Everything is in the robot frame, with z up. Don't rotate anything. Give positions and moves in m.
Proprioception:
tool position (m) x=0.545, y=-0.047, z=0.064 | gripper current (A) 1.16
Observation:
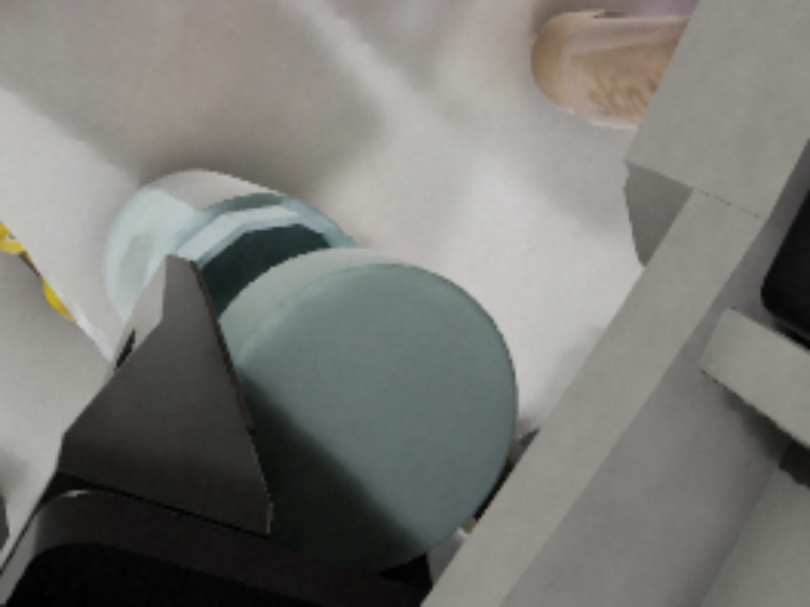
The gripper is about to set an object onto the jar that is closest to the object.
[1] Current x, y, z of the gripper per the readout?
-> x=0.545, y=-0.047, z=0.064

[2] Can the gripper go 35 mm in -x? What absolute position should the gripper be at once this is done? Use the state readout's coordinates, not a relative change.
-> x=0.510, y=-0.047, z=0.064
